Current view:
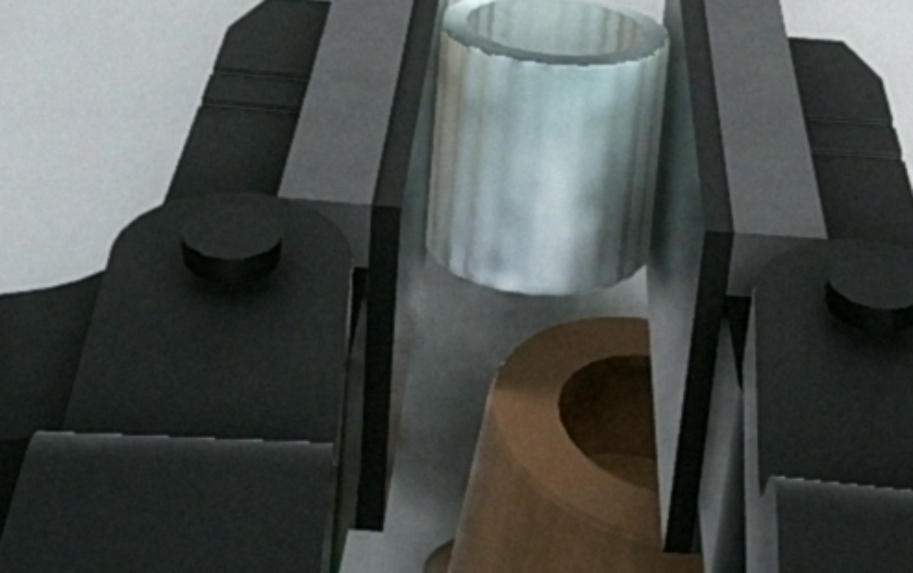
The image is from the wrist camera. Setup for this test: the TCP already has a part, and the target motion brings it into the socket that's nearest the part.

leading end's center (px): [535, 251]
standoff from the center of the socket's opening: 16.3 mm
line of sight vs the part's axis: 66°
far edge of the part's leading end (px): [552, 209]
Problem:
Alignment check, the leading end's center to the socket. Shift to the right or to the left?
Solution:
right
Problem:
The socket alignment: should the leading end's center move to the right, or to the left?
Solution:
right
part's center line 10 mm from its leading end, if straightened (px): [564, 129]
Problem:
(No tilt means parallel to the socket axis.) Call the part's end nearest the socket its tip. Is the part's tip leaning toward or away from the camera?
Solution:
It's leaning toward the camera.
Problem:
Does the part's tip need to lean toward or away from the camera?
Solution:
It needs to lean away from the camera.
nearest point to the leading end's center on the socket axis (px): [714, 243]
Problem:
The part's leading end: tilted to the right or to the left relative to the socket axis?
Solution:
right
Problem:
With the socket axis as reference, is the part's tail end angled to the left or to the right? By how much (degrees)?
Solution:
8° left
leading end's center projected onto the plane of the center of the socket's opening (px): [492, 436]
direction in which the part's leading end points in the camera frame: [-0.09, 0.95, 0.29]
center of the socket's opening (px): [664, 422]
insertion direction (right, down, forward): [-0.20, 0.88, 0.44]
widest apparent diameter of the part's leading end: 227 px
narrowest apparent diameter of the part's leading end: 93 px
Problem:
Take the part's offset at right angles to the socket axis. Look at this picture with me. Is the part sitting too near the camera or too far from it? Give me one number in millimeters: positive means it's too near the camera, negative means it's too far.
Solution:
+7.0 mm
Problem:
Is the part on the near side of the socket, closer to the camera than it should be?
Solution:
Yes
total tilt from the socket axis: 12°
